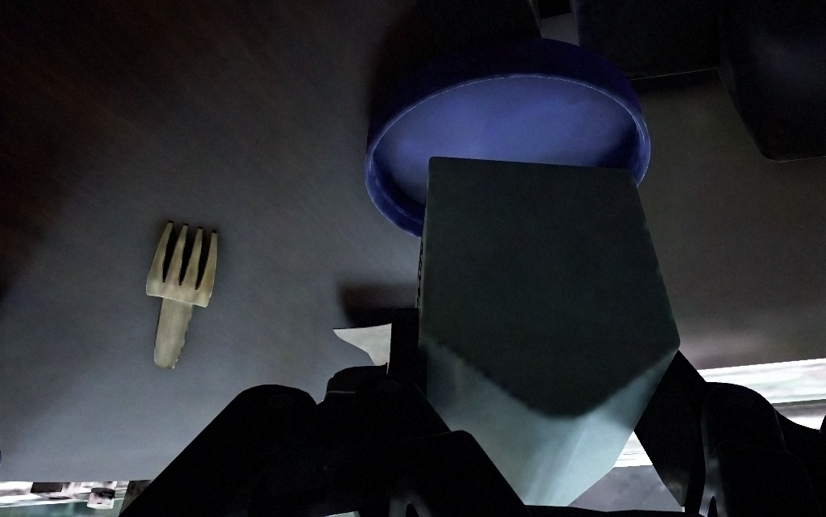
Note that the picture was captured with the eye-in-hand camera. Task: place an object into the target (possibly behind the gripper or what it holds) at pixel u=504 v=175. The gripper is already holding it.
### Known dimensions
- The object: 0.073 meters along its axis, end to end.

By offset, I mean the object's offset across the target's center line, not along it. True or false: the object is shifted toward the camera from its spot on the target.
True
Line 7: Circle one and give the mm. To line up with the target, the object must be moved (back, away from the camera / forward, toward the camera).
Back, away from the camera, 23.7 mm
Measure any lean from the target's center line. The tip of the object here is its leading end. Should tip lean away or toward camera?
toward
